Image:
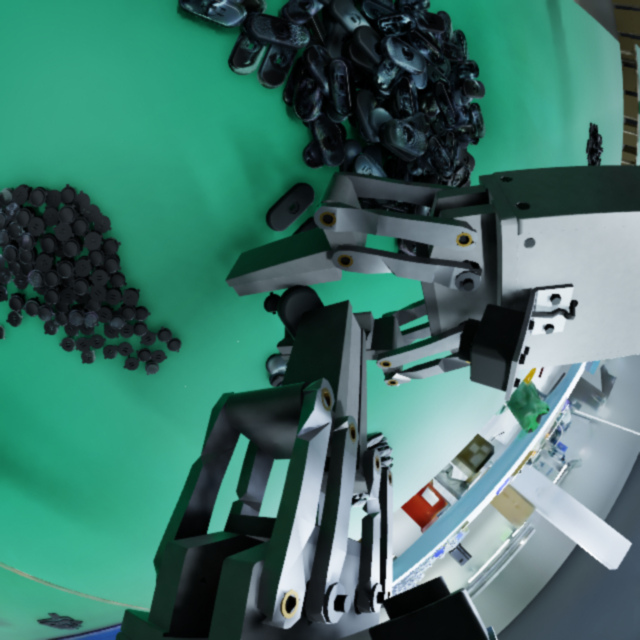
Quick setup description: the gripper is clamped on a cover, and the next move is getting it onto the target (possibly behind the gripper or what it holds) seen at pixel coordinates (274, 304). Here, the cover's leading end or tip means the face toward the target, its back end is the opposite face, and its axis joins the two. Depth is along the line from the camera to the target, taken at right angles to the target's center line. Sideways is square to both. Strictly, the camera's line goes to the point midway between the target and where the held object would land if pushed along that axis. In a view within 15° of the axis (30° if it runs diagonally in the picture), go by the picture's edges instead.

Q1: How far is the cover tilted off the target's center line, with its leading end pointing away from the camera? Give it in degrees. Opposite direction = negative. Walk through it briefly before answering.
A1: Leading end at (308, 324)
10 mm back along its center line: (318, 332)
If it were straight, that would be at (319, 333)
The difference has a component of 1.3 px towards the camera
At about 1.52 px/mm, that's 1.3 / 1.52 = 0.9 mm
Its back end leans asin(0.9 / 10) = 5° that way, so its leading end points away from the camera
So: 5
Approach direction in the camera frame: [-0.54, -0.42, 0.73]
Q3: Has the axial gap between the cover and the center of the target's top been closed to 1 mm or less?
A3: No
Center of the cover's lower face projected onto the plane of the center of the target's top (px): (277, 297)
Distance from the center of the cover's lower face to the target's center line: 4.6 mm
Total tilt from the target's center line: 5°
